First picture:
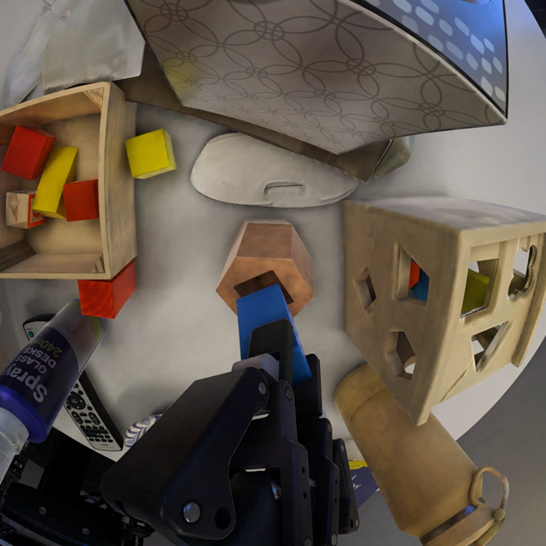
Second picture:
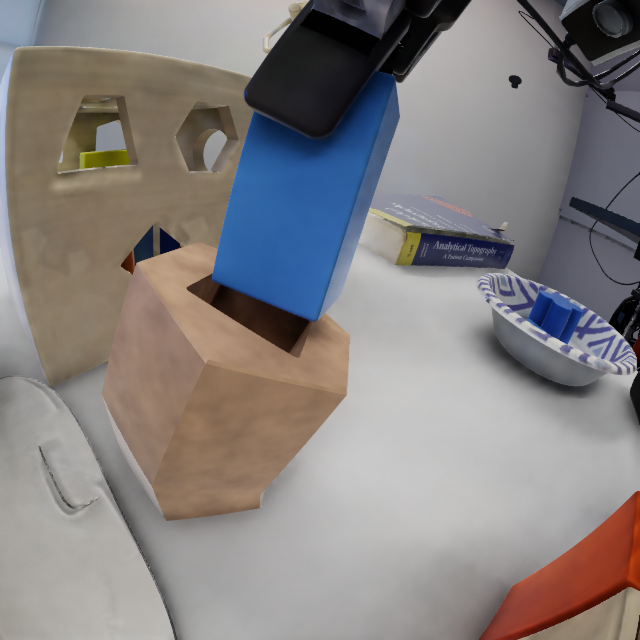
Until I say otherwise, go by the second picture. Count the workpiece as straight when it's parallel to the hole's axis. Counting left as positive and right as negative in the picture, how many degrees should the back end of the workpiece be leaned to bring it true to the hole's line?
-14°
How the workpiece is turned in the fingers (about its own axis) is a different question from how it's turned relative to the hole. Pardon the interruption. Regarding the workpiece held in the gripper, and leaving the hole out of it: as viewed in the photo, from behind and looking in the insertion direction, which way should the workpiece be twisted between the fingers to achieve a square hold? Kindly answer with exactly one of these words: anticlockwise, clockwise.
anticlockwise
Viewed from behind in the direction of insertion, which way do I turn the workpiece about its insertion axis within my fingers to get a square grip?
Anticlockwise
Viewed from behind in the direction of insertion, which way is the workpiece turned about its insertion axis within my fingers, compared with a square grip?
Clockwise
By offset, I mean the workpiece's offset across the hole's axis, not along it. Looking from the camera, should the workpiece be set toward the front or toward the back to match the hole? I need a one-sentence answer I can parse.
It should be set toward the front.
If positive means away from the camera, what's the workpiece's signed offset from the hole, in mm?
+7 mm
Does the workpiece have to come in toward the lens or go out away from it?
in
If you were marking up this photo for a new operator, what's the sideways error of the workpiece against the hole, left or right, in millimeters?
Right, 4 mm
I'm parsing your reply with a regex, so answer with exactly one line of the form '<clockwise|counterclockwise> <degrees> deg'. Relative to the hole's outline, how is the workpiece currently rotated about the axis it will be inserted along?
clockwise 10 deg
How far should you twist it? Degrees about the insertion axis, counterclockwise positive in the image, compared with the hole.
+10
